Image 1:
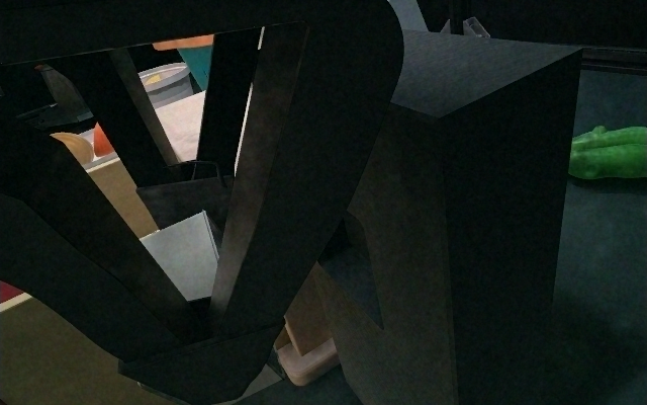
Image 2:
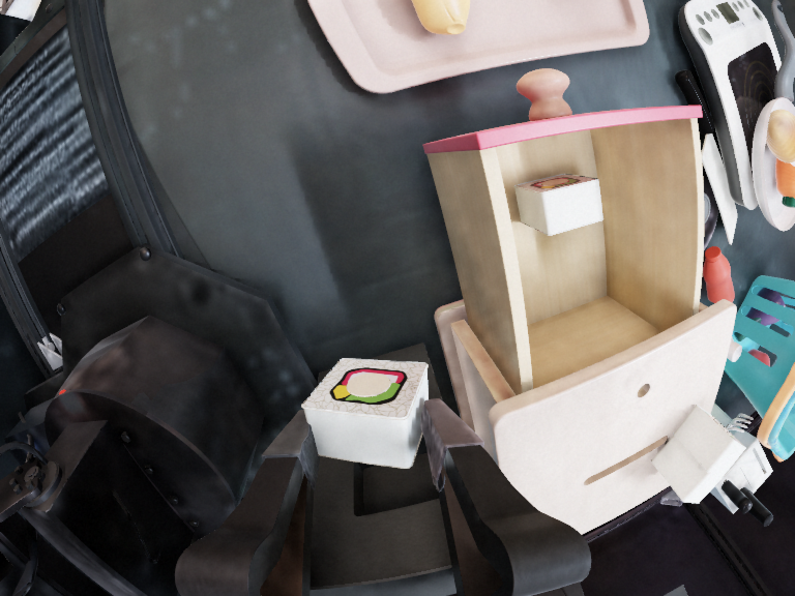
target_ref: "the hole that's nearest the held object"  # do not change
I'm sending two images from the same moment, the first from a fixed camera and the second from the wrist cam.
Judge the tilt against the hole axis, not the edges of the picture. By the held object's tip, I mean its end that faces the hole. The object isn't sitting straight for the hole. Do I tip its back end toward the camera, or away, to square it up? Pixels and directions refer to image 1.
Toward

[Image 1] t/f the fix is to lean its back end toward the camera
true

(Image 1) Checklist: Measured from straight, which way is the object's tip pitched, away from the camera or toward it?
The tip is pitched 12° toward the camera.

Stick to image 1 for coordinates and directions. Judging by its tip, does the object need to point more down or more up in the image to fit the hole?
up
